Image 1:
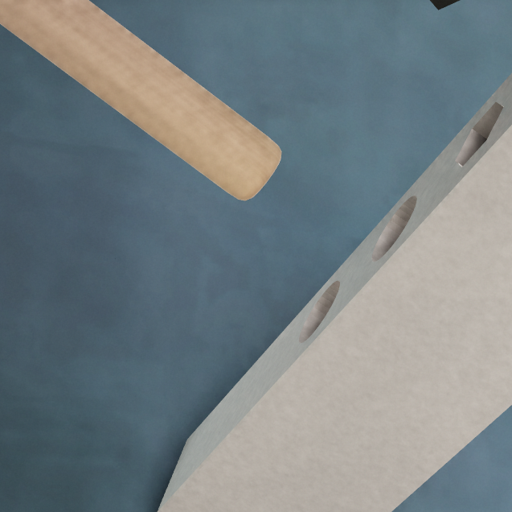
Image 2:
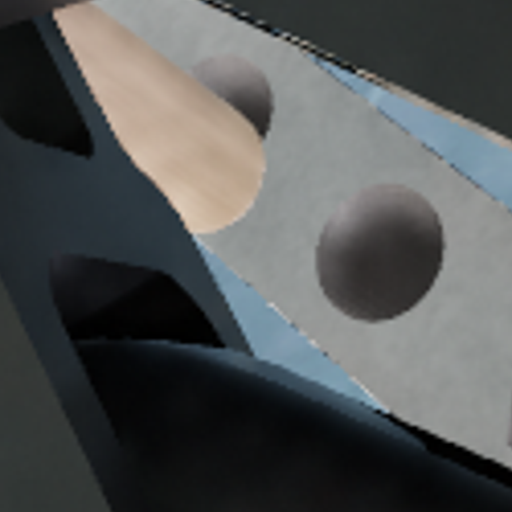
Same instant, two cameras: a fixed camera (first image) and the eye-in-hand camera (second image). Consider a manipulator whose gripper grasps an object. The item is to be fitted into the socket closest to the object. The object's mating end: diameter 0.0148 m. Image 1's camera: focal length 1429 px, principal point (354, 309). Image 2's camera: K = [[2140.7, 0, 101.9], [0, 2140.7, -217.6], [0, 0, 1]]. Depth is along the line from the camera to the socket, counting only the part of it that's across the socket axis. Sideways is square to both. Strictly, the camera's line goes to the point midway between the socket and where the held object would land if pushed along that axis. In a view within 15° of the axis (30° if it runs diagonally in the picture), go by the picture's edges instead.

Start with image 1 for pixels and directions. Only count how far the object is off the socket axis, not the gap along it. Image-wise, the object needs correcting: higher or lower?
Higher

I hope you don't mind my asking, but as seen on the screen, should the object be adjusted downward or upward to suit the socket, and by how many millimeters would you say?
Upward, 6.1 mm

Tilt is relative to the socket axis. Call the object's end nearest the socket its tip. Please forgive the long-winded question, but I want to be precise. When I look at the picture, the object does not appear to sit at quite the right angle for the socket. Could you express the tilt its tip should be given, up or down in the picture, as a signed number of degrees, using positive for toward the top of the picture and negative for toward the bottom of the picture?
+3.6°

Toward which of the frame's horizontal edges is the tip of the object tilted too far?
Toward the bottom edge

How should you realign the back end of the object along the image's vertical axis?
Tilt it down
